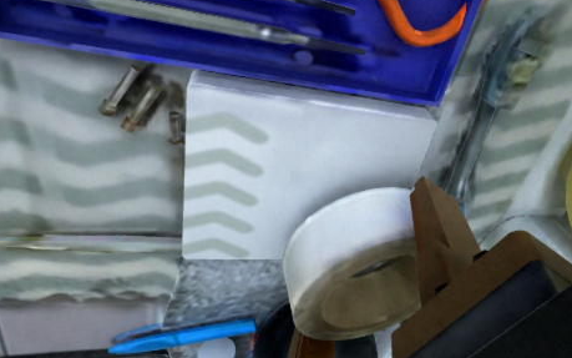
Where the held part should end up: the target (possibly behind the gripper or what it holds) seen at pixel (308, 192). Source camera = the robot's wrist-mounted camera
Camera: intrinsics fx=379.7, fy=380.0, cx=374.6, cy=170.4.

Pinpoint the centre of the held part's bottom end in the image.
(362, 244)

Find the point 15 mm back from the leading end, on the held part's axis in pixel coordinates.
(376, 282)

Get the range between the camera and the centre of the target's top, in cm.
13.0 cm

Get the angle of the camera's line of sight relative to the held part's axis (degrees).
57°

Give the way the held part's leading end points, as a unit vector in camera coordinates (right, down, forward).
[-0.33, -0.66, 0.67]

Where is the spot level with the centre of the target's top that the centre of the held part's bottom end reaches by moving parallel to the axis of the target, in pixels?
(353, 217)

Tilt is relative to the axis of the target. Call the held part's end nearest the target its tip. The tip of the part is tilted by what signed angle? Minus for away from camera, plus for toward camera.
+9°

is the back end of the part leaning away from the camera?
yes

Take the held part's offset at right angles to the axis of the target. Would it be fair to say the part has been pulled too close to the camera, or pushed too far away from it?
pushed

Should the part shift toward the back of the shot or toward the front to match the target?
Toward the front
